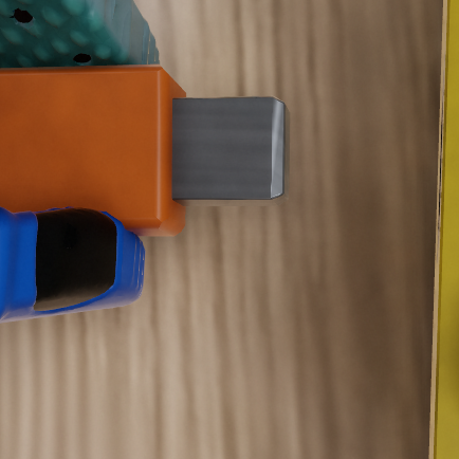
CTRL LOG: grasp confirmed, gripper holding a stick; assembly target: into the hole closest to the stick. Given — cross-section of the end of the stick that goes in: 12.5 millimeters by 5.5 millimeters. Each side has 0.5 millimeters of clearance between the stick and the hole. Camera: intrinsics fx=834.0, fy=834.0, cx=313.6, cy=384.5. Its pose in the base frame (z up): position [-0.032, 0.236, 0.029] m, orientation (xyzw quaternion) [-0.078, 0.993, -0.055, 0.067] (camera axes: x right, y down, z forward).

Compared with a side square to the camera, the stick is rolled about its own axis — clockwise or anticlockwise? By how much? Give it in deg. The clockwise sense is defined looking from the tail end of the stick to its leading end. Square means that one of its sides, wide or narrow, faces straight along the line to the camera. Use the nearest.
Anticlockwise, 12.5°
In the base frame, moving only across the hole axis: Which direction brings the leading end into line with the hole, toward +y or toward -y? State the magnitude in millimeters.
-y, 0.3 mm
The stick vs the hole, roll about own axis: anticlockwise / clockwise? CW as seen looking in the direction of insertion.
Clockwise
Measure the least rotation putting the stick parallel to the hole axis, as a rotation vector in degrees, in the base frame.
[0, 0, 0]
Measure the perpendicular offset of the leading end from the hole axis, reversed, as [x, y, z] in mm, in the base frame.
[0.0, -0.3, -4.5]
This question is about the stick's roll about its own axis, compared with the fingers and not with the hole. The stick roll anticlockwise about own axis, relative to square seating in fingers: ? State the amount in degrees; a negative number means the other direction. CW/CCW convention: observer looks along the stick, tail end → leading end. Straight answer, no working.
-10.5
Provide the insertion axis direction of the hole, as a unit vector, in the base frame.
[-0.99, -0.12, 0.00]
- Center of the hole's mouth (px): (440, 163)
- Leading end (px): (287, 152)
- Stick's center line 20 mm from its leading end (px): (132, 153)
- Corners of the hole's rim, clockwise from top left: (443, 94), (439, 209), (438, 228), (441, 121)
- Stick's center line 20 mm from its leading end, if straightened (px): (133, 152)
